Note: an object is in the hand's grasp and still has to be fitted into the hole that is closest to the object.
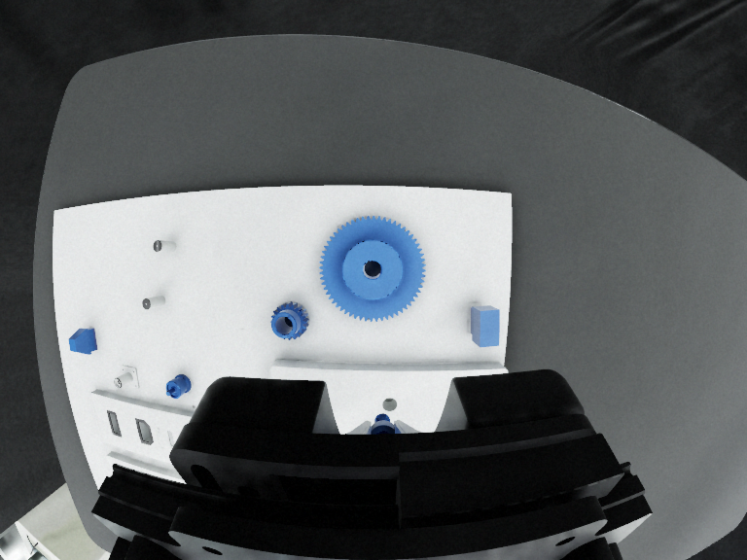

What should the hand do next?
Swing the object's rear end 11° further from the camera, pivoting on its leading end. Shift the object 5 mm to the right and 3 mm further from the camera. Then push it straight in.

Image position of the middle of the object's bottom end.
(382, 420)

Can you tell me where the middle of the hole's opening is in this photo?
(389, 404)

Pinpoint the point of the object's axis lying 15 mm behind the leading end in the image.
(382, 428)

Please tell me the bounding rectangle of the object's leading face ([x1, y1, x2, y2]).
[374, 413, 389, 427]

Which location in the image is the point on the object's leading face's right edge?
(390, 419)

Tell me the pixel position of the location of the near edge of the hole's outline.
(389, 398)

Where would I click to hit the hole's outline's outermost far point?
(390, 411)

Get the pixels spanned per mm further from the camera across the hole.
1.4

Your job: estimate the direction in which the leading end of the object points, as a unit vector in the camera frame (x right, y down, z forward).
[0.01, 0.12, 0.99]

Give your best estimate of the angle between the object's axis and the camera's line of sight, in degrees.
17

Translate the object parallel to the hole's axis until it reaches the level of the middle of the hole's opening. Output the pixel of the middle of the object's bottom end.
(381, 400)
